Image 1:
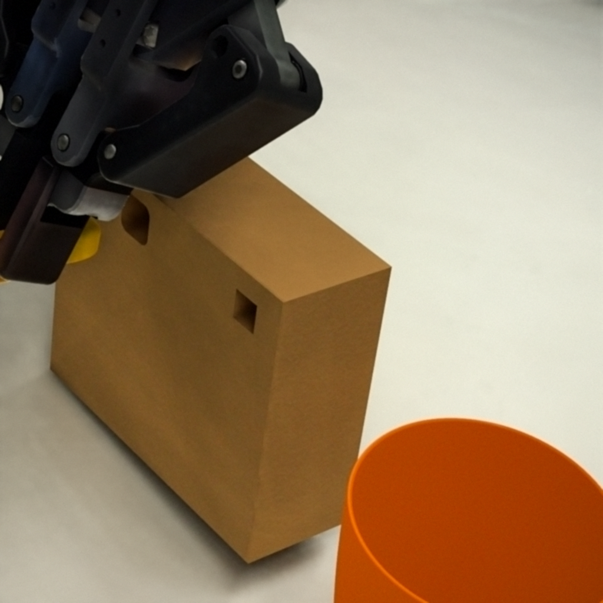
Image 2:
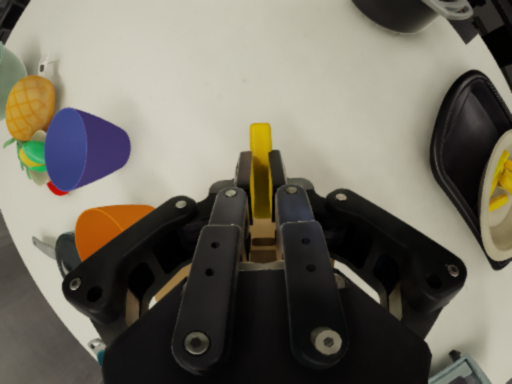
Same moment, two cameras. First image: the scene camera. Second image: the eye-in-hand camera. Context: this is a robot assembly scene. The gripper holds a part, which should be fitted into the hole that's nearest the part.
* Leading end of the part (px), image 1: x=91, y=231
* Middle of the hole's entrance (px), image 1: x=135, y=218
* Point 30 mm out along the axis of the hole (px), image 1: x=49, y=242
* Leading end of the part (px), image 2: x=263, y=217
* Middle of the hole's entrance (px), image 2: x=263, y=241
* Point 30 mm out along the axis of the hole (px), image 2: x=262, y=192
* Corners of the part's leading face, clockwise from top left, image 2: x=255, y=214, x=273, y=214, x=272, y=219, x=253, y=220
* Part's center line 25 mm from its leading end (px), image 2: x=262, y=174
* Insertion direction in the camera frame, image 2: [0.02, 0.99, 0.16]
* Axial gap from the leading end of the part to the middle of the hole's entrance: 15.2 mm
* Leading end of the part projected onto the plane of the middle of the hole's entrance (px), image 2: x=263, y=241
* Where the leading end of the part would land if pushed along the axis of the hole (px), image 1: x=134, y=219
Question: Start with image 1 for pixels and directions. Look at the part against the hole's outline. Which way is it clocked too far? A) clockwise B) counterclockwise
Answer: A
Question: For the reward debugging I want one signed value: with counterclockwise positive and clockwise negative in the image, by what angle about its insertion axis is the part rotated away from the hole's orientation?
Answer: -6°
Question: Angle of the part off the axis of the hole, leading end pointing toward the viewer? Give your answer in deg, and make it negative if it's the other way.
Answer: -2
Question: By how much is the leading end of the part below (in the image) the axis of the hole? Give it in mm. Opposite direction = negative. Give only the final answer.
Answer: 0.2
